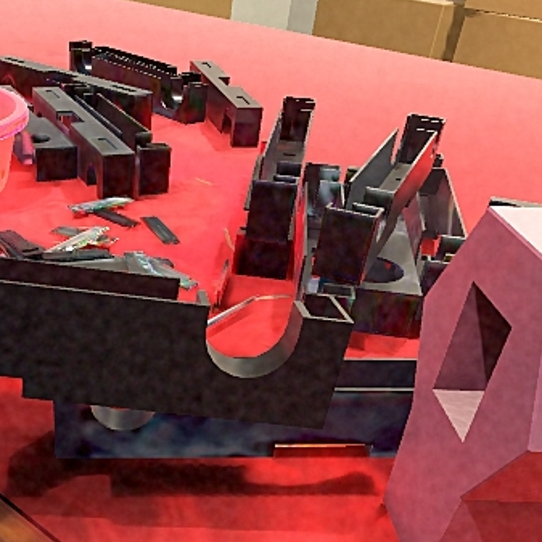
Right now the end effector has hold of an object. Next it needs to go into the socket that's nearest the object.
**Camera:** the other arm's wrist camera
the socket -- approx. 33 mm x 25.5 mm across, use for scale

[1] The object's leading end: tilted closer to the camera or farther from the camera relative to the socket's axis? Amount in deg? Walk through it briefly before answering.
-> If it were straight, the object would be seen about 74° from end-on
It's seen about 72° from end-on
Its rear end leans 74 - 72 = 2° closer to the camera, so its leading end points farther from the camera
So: 2° farther

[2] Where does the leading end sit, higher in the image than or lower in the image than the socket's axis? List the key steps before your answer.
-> Leading end at (327,362), socket at (467,361)
Gap along the axis ≈ 35.8 mm
Pushed straight in, it lands at (463,367)
Its miss has a component of 5.5 px down in the image
Scale that way ≈ 3.92 px/mm
Offset = 5.5 / 3.92 = 1.4 mm
So: lower

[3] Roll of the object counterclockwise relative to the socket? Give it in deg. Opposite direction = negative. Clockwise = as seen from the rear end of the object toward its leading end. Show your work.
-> Across its leading end, its midline runs from (313,411) to (342,308)
Matched to the socket, that would run from (311,407) to (344,311)
So it's rolled about 8° counterclockwise
So: 8

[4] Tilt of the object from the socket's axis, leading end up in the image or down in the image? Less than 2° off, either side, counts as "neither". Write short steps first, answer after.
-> Leading end at (327,362)
50 mm back along its center line: (138,340)
If it were straight, that would be at (137,354)
The difference has a component of 13.9 px up in the image
At about 3.93 px/mm, that's 13.9 / 3.93 = 3.5 mm
Its rear end leans asin(3.5 / 50) = 4° that way, so its leading end points down in the image
So: down

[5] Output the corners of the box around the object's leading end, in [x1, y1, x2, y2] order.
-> [304, 295, 354, 429]

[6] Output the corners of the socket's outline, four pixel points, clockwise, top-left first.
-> (472,280), (512,327), (462,442), (432,389)

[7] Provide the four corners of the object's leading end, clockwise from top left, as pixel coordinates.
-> (332,295), (354,322), (322,429), (304,394)
